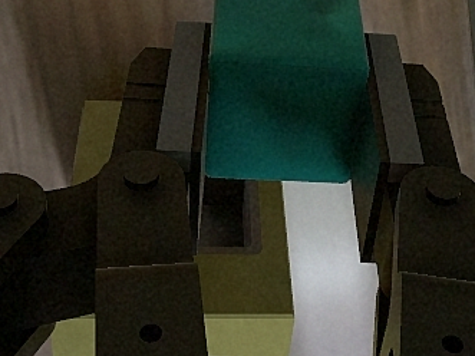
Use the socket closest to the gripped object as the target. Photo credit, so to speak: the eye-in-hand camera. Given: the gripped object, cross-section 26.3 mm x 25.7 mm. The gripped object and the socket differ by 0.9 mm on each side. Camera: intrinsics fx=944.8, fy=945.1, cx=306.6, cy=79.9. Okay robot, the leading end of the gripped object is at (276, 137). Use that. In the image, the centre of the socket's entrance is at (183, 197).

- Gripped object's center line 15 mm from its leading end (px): (283, 73)
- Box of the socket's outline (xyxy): [111, 152, 252, 247]
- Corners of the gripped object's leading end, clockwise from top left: (210, 91), (341, 98), (350, 187), (203, 180)
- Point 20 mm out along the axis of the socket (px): (186, 126)
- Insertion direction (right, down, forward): [-0.11, 0.78, 0.61]
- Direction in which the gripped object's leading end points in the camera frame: [-0.10, 0.79, 0.60]
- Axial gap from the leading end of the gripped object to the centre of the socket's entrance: 27 mm
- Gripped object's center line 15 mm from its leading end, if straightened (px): (284, 74)
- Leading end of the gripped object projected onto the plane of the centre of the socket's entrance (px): (264, 233)
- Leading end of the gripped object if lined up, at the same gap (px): (188, 101)
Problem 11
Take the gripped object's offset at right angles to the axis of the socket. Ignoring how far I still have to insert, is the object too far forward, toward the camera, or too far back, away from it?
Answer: It's too far forward.
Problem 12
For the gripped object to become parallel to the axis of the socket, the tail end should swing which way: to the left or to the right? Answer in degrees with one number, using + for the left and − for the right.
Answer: -1
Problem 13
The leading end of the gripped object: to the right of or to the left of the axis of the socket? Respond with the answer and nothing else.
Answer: Right
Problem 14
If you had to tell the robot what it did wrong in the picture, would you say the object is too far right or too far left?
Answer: I'd say it's too far right.
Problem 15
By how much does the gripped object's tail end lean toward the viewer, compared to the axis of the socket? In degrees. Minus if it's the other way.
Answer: -1
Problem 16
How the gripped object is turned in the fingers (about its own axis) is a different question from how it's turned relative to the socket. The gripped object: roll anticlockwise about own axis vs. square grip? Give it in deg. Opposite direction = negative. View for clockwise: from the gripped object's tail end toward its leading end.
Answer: 0
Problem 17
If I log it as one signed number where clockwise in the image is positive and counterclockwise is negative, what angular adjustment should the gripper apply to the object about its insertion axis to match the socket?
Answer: -3°
